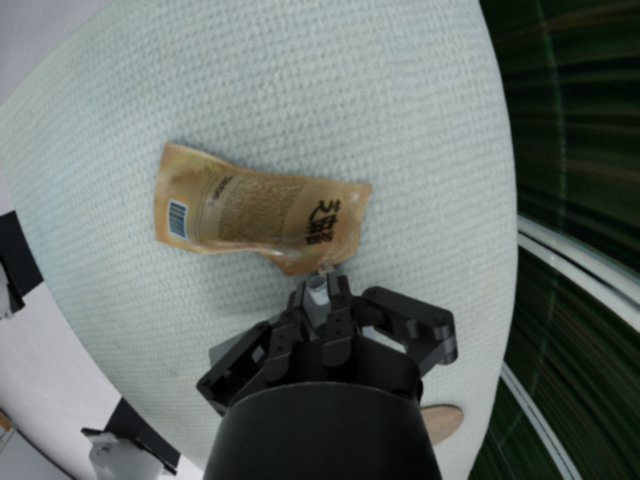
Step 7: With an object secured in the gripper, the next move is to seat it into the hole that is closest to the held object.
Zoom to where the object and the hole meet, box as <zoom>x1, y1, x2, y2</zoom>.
<zoom>270, 260, 370, 360</zoom>
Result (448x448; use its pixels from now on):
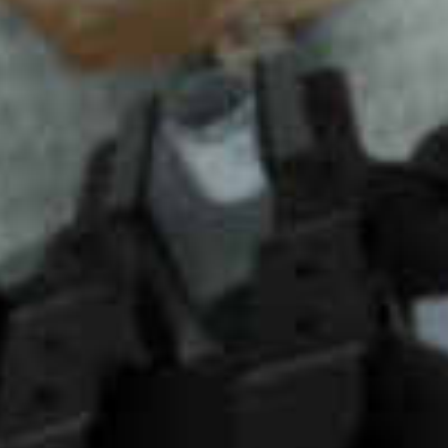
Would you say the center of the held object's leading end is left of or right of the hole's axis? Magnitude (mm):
right, 9.2 mm
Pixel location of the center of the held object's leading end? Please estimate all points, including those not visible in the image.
[243, 171]
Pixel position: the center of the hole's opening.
[244, 312]
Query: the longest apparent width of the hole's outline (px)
98 px
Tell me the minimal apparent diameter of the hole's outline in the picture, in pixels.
58 px
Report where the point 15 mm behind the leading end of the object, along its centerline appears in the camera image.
[211, 102]
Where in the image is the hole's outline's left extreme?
[199, 331]
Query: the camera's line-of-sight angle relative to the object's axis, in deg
52.4°
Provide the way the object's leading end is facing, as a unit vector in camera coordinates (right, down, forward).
[0.35, 0.83, 0.44]
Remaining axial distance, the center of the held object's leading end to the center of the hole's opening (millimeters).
26.9 mm
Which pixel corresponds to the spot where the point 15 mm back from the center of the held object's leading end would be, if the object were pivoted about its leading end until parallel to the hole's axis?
[213, 96]
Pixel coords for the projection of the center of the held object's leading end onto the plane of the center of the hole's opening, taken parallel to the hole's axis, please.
[293, 291]
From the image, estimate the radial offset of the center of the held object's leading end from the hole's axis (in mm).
9.2 mm
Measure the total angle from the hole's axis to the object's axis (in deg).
6.5°
